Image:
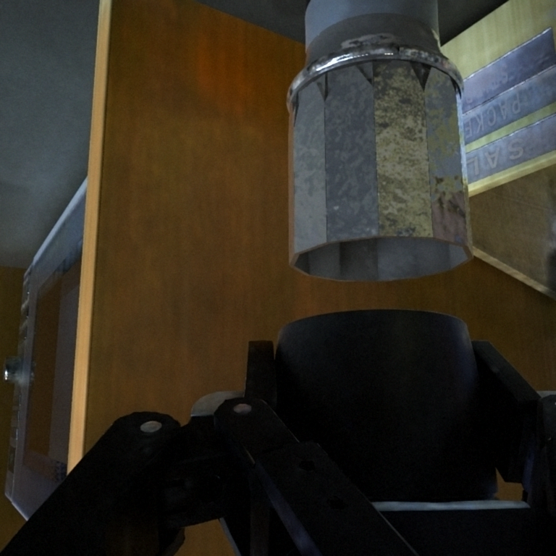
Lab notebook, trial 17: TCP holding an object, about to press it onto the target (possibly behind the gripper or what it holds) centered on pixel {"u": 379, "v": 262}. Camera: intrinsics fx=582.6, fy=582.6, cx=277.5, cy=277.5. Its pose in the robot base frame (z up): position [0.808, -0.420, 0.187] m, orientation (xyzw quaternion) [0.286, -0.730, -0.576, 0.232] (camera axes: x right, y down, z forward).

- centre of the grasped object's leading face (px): x=370, y=329
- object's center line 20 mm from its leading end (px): x=374, y=402
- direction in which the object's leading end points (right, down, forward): [-0.01, -0.96, 0.28]
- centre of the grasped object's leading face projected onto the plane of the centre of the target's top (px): x=367, y=266
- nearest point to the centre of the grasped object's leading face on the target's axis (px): x=382, y=327
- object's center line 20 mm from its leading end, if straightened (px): x=373, y=403

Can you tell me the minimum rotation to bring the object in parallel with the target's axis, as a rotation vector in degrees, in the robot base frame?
[-2, -2, 0]

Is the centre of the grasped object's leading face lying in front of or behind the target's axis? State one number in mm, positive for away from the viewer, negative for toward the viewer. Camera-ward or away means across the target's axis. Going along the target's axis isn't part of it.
4

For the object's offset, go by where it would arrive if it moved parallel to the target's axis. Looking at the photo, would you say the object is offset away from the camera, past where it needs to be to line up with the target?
Yes

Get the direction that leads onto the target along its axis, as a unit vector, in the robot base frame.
[0.00, 0.00, -1.00]

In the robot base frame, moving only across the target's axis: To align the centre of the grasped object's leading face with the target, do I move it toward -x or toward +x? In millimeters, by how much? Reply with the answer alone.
1 mm +x

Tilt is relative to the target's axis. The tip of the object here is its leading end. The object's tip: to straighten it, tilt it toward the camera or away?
Toward, by 3.2°.

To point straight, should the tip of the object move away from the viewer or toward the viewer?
toward

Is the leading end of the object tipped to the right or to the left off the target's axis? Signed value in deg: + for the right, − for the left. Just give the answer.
-0.5
